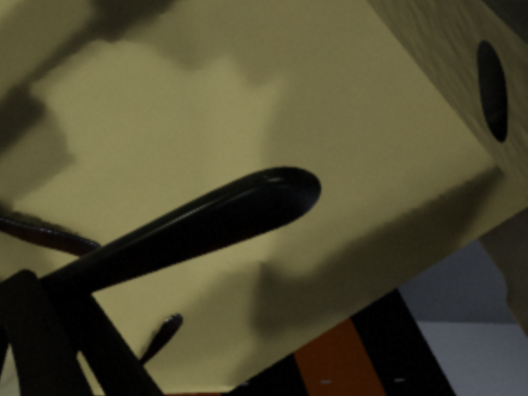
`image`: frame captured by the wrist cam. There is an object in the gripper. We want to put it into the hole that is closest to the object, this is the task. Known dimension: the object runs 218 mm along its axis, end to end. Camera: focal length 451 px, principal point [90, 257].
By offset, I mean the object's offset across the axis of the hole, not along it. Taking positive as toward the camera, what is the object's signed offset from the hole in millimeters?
-6.7 mm

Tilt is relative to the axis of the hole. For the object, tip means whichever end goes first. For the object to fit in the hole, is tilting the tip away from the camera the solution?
Yes

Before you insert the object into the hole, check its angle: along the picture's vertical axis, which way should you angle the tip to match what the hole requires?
Up

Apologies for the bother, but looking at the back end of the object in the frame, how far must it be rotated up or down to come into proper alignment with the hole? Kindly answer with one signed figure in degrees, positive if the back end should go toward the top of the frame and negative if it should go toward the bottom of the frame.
-5°
